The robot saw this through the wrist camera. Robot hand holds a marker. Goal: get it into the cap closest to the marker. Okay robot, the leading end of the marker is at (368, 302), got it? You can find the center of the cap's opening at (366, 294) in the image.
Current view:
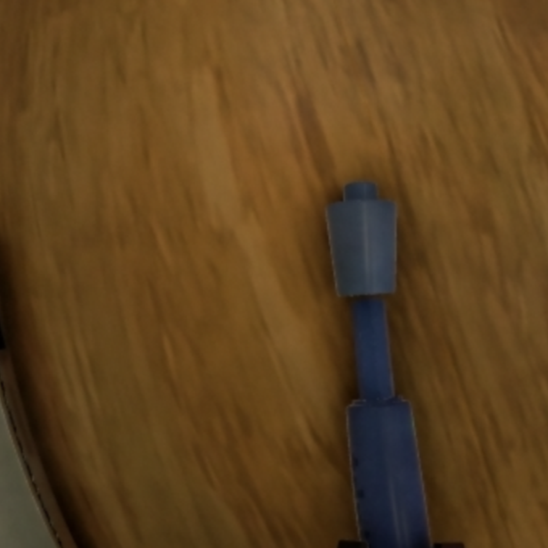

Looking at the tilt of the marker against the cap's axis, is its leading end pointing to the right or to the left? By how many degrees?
left, 1°
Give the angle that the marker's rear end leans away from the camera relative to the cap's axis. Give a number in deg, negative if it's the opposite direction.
-12
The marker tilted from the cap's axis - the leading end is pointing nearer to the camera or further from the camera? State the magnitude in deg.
further, 12°
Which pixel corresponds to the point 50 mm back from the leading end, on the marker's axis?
(388, 491)
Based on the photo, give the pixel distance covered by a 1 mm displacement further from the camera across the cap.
0.1
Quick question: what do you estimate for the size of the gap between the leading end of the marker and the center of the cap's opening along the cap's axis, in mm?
2 mm
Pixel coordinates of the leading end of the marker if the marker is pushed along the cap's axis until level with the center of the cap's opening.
(367, 293)
